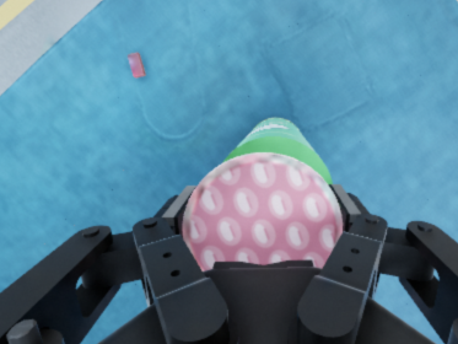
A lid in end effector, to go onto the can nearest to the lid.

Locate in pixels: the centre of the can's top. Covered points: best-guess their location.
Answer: [273, 197]
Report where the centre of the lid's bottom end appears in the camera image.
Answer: [263, 229]
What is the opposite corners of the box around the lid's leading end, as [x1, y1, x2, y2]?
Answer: [185, 152, 340, 300]
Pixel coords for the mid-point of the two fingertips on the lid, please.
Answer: [264, 200]
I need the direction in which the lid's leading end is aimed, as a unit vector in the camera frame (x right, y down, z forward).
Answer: [-0.04, -0.16, 0.99]
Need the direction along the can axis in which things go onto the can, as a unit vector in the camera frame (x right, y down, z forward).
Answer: [-0.01, -0.17, 0.99]
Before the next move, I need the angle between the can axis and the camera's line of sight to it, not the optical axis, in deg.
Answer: 17 deg
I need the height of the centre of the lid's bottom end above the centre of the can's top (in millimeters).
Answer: 32 mm
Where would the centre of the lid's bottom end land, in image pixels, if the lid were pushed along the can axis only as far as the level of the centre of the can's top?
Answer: [265, 206]
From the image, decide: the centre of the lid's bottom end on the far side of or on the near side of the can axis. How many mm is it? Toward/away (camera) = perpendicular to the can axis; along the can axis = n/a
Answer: Far side, 5 mm
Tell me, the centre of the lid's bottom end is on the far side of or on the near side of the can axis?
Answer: Far side
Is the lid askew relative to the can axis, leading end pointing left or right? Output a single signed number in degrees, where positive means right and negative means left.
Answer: -2
